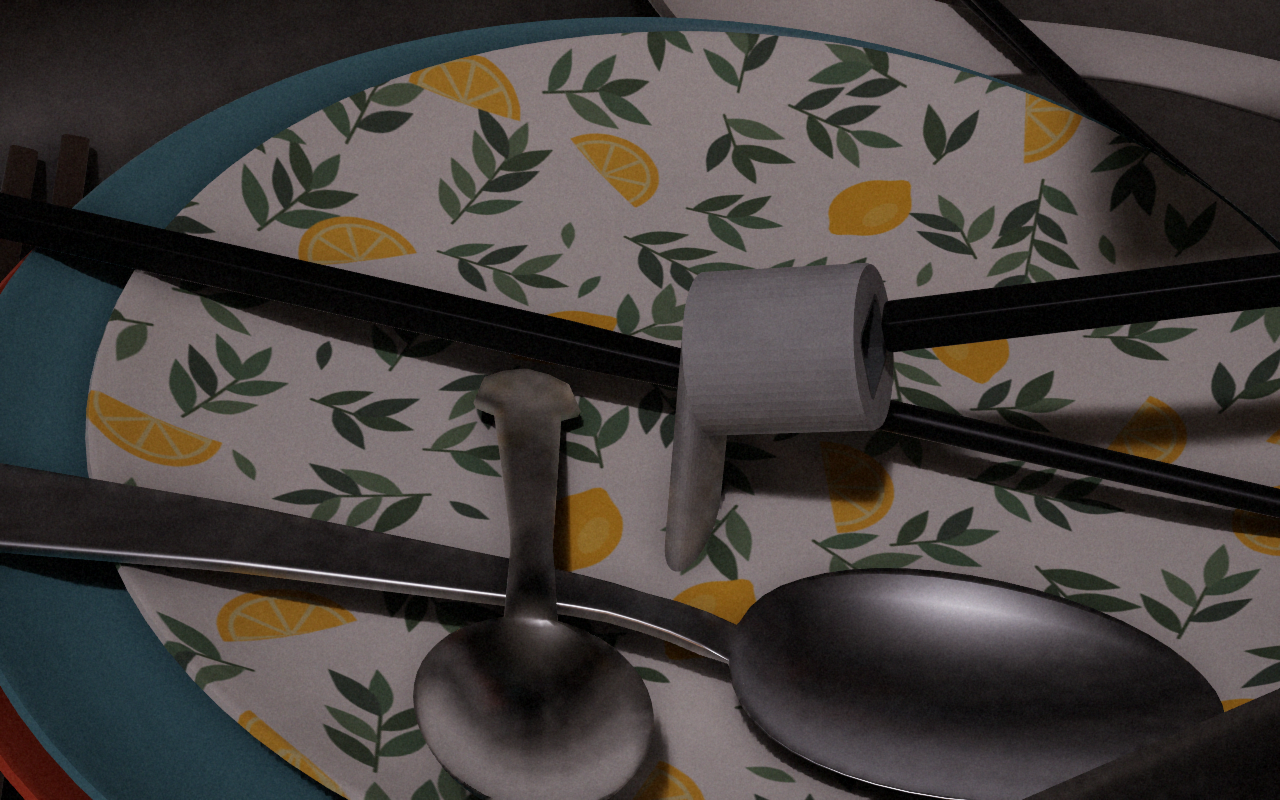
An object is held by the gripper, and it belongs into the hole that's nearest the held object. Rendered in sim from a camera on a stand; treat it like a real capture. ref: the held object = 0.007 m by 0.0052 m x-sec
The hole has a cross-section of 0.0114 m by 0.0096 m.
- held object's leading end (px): [884, 327]
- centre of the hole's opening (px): [874, 346]
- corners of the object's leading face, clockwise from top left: [882, 299], [889, 331], [886, 355], [879, 322]
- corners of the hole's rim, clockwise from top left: [875, 294], [887, 352], [872, 398], [860, 340]
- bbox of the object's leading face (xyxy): [879, 299, 889, 355]
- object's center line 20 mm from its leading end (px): [1029, 309]
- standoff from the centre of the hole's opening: 1.3 mm
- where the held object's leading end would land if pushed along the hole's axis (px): [874, 327]
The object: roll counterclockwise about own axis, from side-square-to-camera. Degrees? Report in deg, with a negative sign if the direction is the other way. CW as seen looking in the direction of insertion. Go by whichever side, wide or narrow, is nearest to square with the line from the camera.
+27
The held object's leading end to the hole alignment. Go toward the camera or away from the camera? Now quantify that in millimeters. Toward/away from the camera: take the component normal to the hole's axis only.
1.0 mm toward
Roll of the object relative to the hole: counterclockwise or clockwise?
clockwise
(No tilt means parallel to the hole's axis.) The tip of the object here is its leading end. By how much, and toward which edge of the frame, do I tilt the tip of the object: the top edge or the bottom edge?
4° toward the top edge
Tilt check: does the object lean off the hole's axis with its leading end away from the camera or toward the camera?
toward
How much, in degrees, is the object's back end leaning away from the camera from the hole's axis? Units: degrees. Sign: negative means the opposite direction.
+6
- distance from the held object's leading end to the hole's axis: 2.8 mm
